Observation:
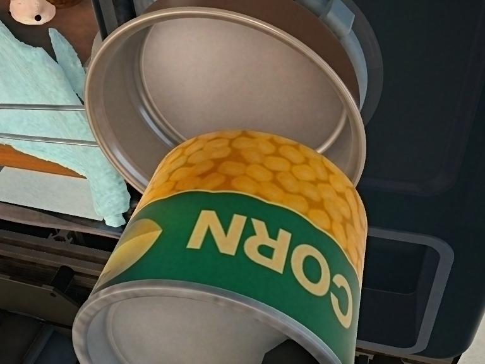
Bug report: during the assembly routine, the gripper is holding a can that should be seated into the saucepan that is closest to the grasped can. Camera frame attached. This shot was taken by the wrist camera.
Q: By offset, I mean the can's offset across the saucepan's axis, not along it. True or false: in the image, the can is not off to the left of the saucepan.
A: True
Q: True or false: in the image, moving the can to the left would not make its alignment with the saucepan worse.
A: True
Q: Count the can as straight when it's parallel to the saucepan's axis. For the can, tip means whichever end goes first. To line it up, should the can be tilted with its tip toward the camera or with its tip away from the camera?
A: Tilt it 4° with its tip toward the camera.
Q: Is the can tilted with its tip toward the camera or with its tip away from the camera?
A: It's tilted 4° with its tip away from the camera.
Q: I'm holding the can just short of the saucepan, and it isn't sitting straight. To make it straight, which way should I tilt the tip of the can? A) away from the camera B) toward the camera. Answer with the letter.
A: B
